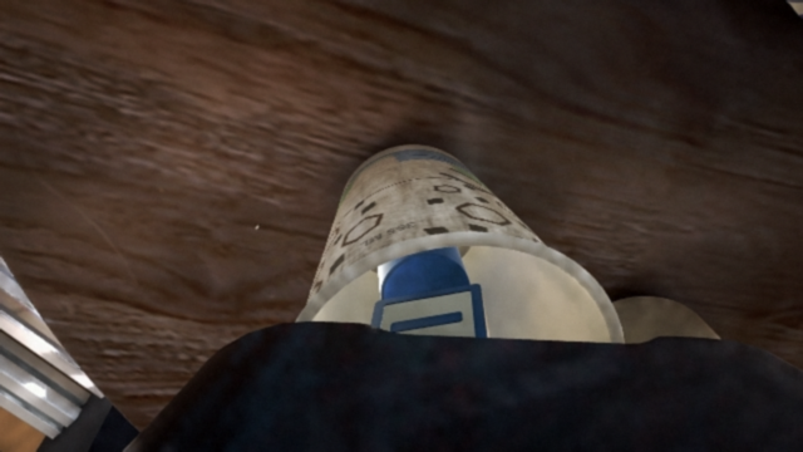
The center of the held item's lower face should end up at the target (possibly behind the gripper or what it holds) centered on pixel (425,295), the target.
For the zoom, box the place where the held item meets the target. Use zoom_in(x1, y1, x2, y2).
zoom_in(310, 242, 520, 452)
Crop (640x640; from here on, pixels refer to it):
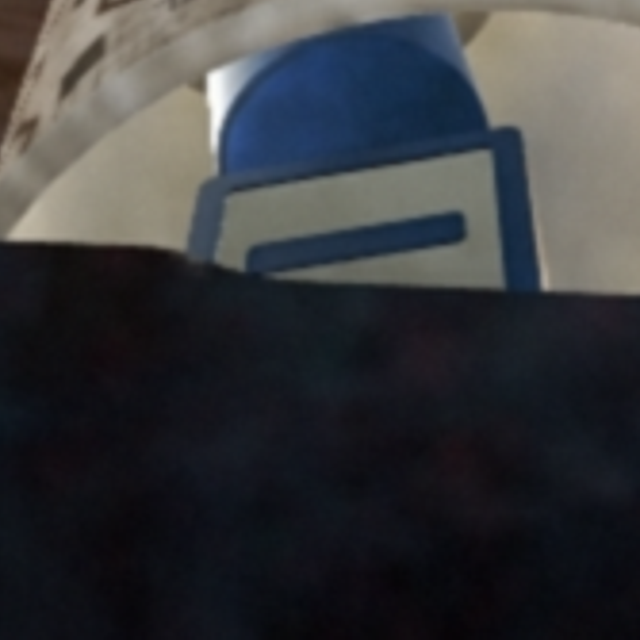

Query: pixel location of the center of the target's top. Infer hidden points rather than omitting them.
(354, 163)

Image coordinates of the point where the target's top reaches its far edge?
(379, 275)

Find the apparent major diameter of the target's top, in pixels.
278 px

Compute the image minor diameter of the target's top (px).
236 px

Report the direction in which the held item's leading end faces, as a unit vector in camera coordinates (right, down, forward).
[0.02, -0.44, 0.90]

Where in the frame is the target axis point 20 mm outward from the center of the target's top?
(379, 274)

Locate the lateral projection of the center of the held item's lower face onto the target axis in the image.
(386, 305)

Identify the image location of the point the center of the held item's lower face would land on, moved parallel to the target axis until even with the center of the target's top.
(355, 147)

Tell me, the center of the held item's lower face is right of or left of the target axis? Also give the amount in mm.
right, 1 mm

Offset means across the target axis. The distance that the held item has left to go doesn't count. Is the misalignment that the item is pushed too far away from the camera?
No

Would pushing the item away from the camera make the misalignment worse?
No

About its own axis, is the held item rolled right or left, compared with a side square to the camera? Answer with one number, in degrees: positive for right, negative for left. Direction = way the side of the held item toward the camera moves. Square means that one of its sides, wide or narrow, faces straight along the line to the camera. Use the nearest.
-7

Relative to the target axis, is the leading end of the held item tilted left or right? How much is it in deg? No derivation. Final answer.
right, 6°

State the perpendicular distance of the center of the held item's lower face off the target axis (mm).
2 mm
